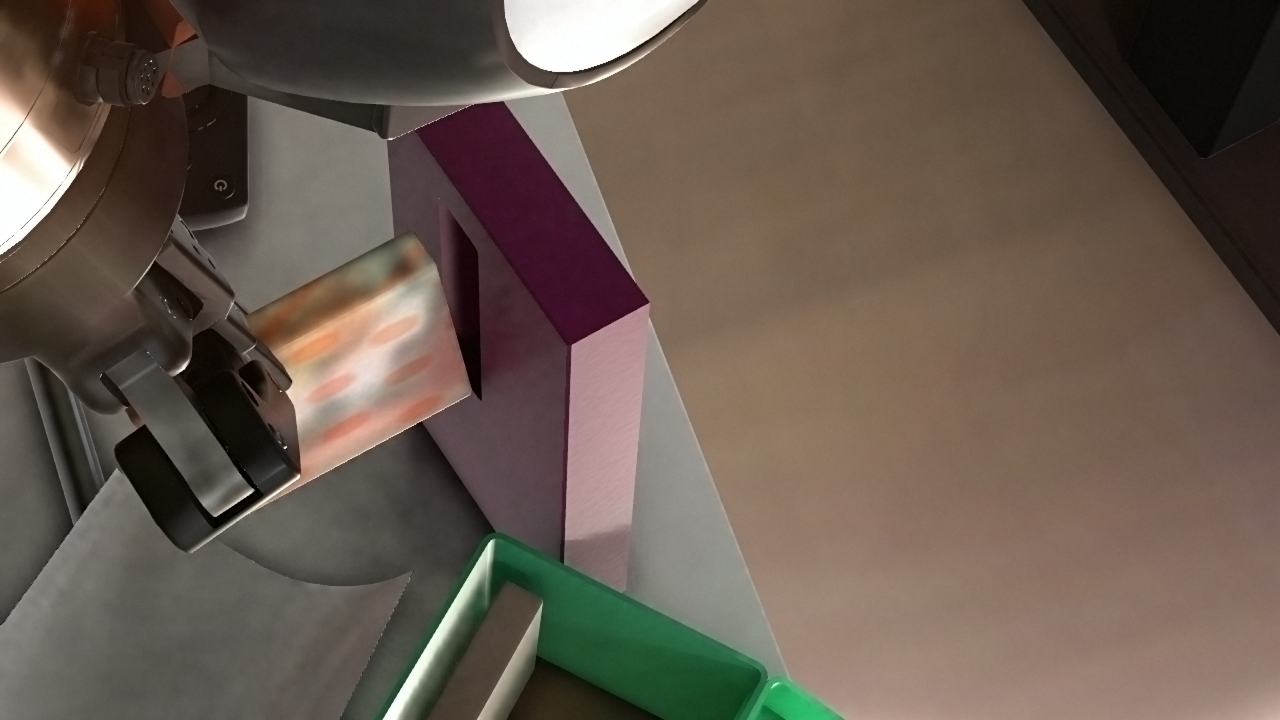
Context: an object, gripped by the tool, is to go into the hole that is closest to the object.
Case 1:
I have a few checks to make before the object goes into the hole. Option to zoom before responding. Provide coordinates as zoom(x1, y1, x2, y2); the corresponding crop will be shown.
zoom(230, 150, 620, 540)
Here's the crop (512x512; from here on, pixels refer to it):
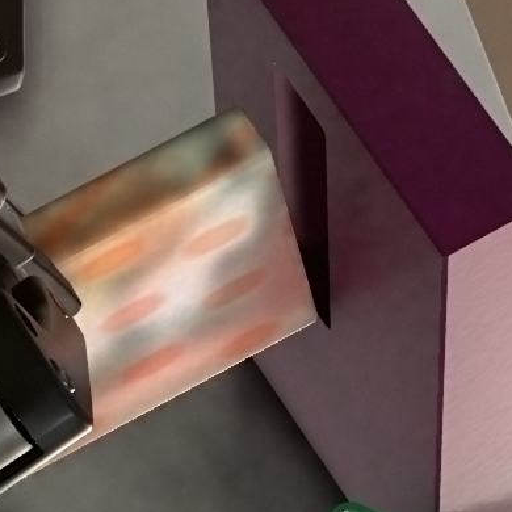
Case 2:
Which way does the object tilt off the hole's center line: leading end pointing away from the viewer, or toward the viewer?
Toward
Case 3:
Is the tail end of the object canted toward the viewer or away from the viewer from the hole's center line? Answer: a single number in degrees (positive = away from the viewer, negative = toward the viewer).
7
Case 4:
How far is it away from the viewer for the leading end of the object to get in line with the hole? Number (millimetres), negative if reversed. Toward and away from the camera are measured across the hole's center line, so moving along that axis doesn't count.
0.1
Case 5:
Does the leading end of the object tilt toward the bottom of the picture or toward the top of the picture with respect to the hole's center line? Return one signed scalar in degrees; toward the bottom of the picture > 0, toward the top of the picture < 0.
-1
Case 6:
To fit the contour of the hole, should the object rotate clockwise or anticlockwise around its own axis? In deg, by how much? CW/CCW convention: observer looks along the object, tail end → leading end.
Clockwise, 1°
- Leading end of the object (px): (281, 214)
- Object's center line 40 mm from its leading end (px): (84, 325)
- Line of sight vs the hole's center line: 76°
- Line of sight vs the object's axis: 83°
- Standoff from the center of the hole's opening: 4.6 mm
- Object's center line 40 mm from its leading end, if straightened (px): (84, 319)
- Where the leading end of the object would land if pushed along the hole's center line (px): (304, 203)
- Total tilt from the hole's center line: 7°
